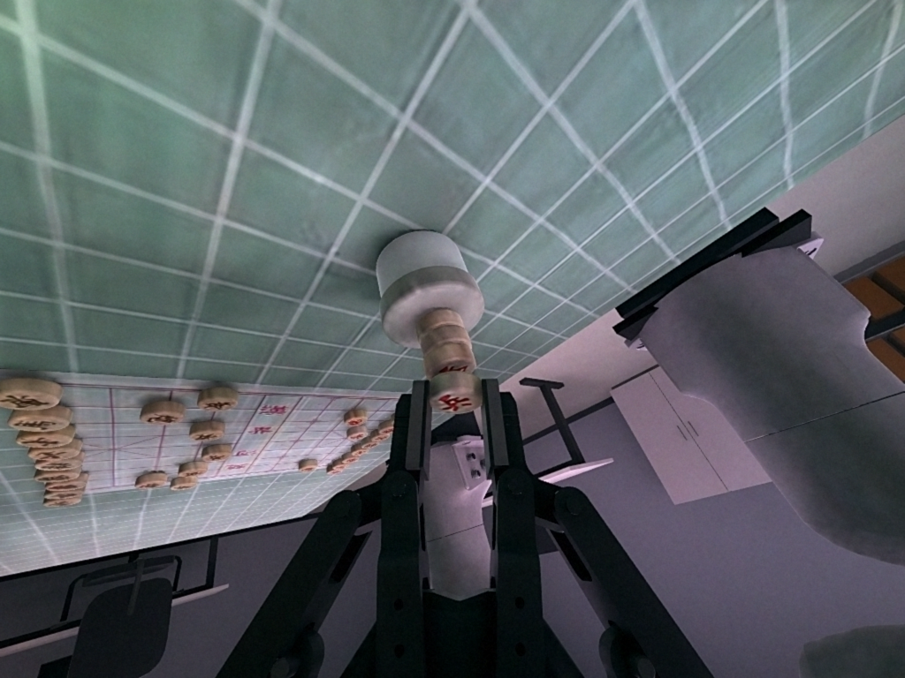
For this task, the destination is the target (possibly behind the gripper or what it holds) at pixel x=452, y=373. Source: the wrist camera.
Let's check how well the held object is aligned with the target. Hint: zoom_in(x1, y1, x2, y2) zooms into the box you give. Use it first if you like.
zoom_in(420, 310, 520, 410)
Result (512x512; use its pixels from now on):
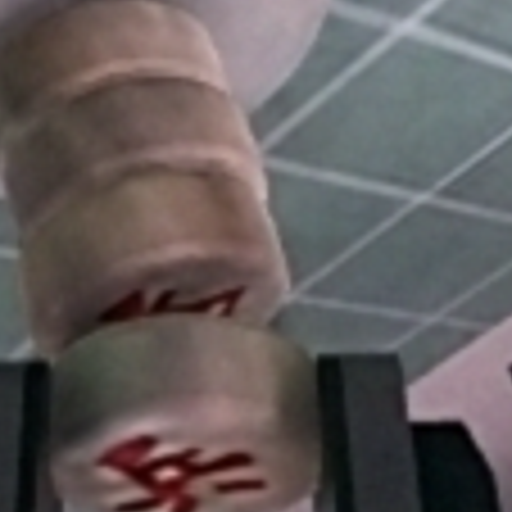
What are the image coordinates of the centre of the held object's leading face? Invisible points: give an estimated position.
(183, 378)
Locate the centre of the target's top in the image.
(166, 324)
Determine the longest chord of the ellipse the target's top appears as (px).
262 px
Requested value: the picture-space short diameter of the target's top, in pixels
111 px
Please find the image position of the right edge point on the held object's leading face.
(321, 366)
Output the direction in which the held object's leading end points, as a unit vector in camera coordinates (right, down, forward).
[-0.01, -0.80, 0.60]
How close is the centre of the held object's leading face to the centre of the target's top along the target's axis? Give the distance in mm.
6.8 mm
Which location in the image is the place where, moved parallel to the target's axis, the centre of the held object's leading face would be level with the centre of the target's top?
(164, 313)
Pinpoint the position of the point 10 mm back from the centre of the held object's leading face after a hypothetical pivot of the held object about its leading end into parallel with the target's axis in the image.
(214, 480)
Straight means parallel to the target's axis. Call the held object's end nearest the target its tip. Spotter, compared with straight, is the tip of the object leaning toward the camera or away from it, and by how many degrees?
Away from the camera, 7°
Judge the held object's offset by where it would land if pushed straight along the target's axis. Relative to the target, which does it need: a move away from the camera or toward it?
away
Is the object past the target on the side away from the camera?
No
